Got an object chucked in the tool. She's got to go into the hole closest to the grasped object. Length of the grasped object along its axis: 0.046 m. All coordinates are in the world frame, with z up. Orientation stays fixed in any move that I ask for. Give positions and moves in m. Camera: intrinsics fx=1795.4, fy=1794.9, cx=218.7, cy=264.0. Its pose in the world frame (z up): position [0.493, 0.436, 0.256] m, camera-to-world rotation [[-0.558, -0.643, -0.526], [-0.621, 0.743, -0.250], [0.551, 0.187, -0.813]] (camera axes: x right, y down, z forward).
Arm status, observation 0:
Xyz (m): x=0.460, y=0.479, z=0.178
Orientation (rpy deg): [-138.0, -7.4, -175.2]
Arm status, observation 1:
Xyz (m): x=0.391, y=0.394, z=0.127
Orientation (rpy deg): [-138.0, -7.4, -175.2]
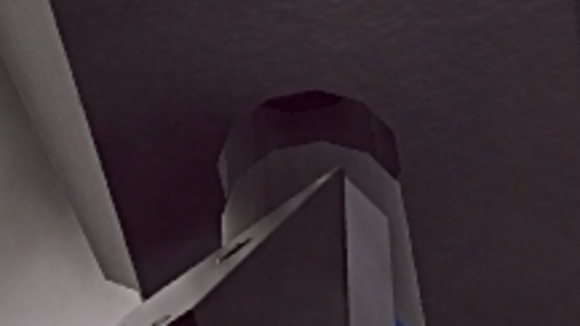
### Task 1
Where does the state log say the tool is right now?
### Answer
x=0.391, y=0.394, z=0.127
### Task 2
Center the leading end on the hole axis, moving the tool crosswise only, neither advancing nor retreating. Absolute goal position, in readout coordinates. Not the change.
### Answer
x=0.389, y=0.395, z=0.126
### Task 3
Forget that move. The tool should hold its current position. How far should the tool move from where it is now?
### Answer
x=0.000, y=0.000, z=0.000
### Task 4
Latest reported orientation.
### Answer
[-138.0, -7.4, -175.2]
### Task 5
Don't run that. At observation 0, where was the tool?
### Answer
x=0.460, y=0.479, z=0.178
